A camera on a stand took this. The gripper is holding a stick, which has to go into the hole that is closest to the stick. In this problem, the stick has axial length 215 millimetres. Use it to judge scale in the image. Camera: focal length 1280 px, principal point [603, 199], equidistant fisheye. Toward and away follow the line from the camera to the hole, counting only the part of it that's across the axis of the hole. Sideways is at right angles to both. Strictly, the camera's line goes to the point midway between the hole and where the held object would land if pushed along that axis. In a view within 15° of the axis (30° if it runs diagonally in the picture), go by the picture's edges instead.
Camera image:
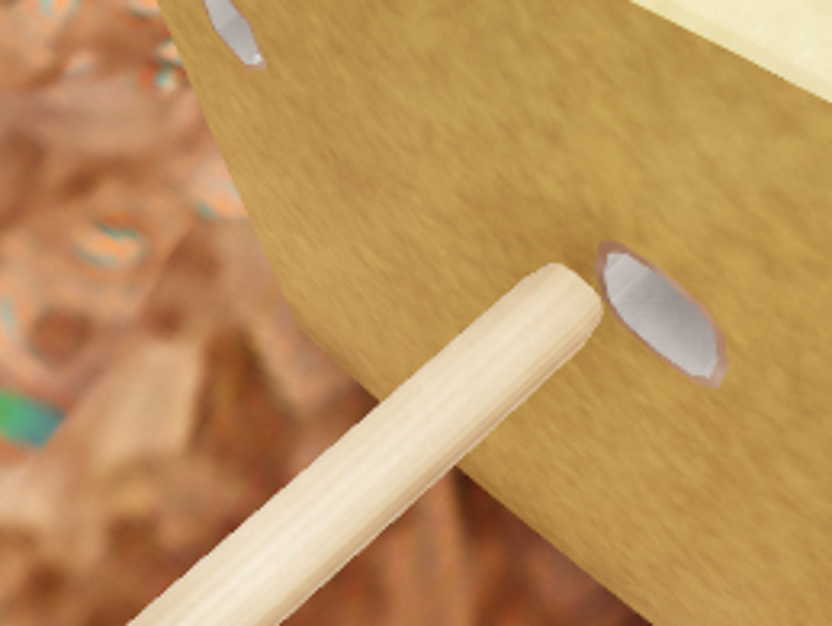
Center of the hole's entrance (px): [659, 315]
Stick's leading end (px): [576, 291]
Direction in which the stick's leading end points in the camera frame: [0.67, -0.59, 0.45]
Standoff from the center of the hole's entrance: 4 mm
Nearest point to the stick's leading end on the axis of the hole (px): [619, 353]
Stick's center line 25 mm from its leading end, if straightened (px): [267, 563]
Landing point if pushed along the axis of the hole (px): [618, 253]

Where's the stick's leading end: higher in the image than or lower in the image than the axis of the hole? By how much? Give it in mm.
Higher, 5 mm

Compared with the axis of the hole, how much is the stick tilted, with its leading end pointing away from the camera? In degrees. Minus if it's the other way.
0

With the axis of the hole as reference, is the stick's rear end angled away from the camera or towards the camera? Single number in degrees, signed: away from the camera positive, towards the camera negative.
0

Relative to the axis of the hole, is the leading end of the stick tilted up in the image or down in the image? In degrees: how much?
0 deg
